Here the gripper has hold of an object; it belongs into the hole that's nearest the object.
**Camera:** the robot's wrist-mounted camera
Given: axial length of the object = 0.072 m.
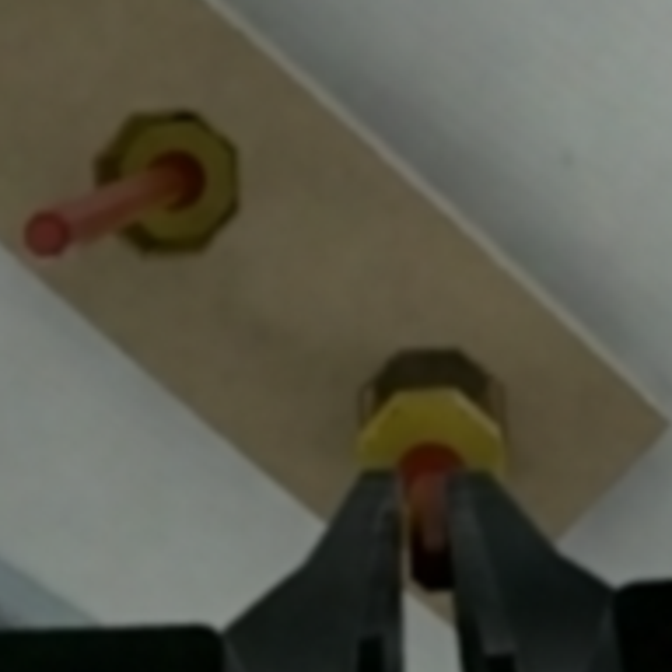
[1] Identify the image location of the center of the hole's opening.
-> (432,417)

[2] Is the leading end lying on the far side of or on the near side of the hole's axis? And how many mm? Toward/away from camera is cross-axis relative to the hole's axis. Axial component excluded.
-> near side, 1 mm

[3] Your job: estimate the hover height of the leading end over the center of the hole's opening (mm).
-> 12 mm

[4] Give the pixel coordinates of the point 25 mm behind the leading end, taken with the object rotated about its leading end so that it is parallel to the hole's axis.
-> (431,481)

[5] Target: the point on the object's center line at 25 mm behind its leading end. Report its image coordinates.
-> (430,470)

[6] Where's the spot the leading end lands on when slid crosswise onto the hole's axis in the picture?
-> (434,437)

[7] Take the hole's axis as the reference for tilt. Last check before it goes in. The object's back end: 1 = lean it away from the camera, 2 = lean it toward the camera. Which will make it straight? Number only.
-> 1

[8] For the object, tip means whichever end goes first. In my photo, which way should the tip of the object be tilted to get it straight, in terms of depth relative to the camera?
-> Toward the camera

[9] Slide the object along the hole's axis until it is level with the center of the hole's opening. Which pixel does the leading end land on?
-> (427,414)

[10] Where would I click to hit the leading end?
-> (428,433)

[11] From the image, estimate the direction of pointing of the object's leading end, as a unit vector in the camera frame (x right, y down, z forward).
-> [-0.07, -0.21, 0.98]
